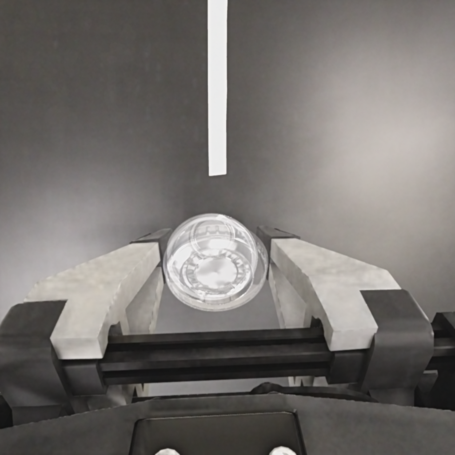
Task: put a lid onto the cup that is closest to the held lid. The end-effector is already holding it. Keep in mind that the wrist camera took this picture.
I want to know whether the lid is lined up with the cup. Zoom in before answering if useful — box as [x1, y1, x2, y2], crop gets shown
[130, 180, 300, 350]
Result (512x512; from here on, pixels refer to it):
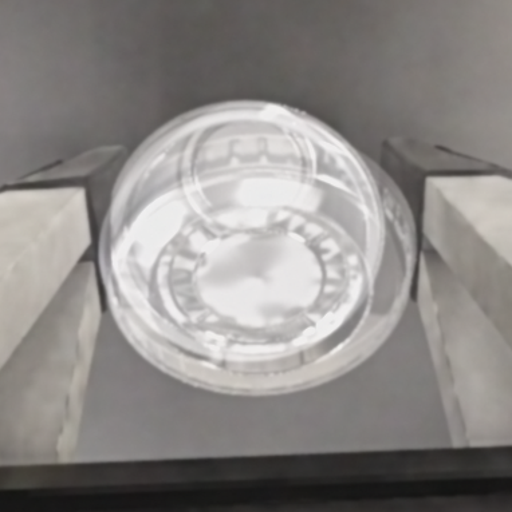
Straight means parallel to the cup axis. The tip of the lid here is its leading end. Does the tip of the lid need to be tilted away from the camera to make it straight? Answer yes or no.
yes
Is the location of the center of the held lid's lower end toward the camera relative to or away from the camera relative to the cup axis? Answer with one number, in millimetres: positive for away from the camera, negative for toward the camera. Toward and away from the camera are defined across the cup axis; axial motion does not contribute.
+0.4
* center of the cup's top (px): [245, 239]
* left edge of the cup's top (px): [103, 236]
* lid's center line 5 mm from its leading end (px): [259, 281]
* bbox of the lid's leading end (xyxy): [99, 125, 416, 371]
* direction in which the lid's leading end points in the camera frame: [-0.05, -0.54, 0.84]
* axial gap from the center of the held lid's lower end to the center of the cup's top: 6.9 mm
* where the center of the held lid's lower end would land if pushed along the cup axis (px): [259, 241]
